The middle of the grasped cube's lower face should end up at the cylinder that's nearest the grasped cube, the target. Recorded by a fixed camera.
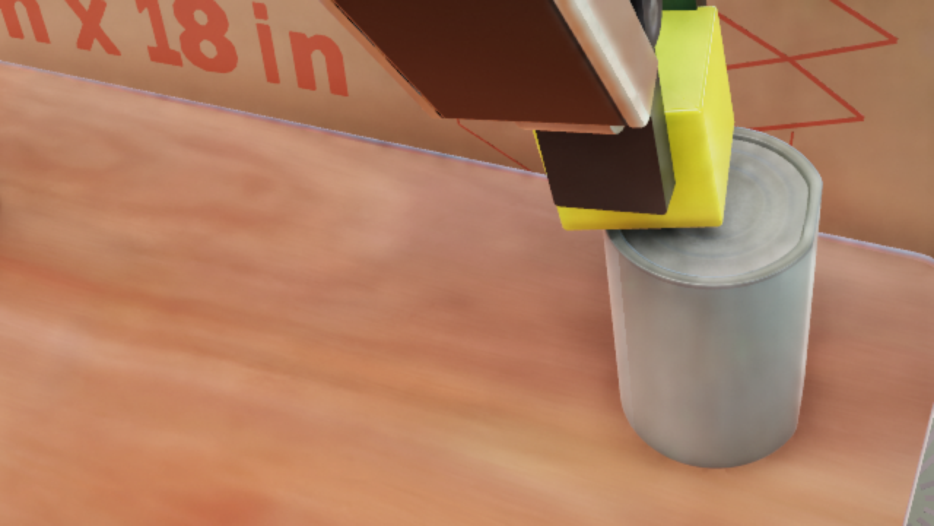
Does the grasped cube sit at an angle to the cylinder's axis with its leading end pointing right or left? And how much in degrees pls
Right, 7.0°
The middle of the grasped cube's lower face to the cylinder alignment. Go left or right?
Right
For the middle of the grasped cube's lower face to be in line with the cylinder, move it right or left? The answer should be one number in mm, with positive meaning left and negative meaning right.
-11.7
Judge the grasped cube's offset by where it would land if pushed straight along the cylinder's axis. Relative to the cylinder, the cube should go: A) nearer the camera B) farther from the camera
A
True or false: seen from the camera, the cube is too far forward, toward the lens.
False
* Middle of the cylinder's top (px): (712, 203)
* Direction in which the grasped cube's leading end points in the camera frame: [0.27, 0.66, 0.70]
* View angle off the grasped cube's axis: 46.7°
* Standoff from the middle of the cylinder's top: 4.8 mm
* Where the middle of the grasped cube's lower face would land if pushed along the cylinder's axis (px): (651, 193)
